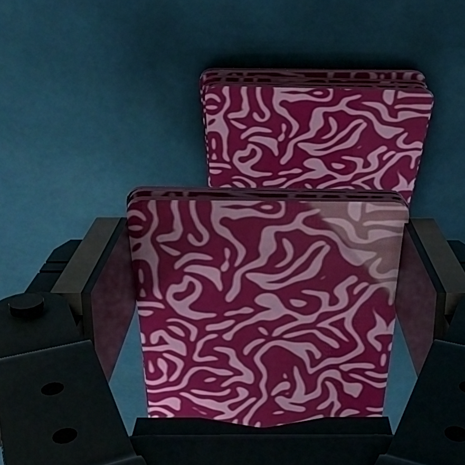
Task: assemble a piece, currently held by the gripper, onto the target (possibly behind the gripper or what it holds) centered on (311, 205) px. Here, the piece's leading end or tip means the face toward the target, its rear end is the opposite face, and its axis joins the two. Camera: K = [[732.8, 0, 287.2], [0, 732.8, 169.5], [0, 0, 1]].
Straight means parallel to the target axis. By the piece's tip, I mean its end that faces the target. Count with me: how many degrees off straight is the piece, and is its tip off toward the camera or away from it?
13.4 degrees, away from the camera.
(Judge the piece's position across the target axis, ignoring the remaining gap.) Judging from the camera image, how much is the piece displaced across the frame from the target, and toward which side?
12.7 mm toward the left
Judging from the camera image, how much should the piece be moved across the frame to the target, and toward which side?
12.7 mm toward the right
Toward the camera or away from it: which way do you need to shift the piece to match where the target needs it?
Away
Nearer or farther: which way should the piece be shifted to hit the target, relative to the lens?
Farther
